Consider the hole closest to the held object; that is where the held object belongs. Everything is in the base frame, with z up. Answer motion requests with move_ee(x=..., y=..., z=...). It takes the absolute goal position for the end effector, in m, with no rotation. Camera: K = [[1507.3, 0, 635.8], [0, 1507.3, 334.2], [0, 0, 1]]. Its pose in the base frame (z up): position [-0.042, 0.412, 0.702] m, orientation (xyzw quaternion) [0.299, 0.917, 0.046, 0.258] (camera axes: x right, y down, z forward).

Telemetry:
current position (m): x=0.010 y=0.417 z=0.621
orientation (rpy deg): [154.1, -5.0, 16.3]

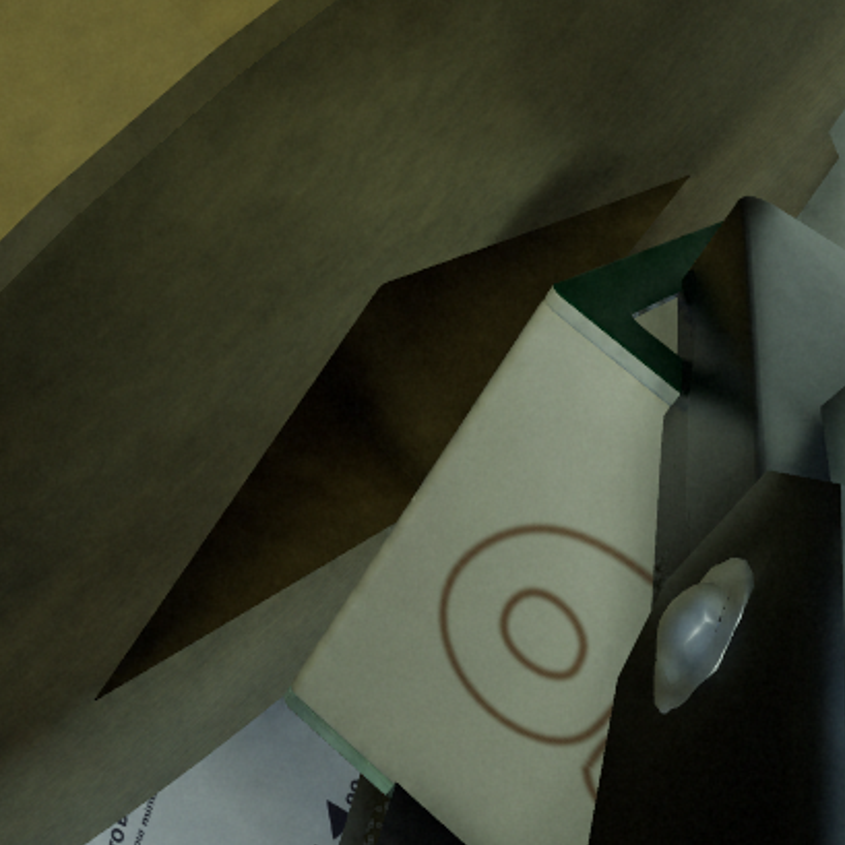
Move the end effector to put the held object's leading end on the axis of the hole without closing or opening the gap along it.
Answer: move_ee(x=0.012, y=0.417, z=0.626)
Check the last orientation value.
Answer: [154.1, -5.0, 16.3]
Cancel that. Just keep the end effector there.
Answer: move_ee(x=0.010, y=0.417, z=0.621)
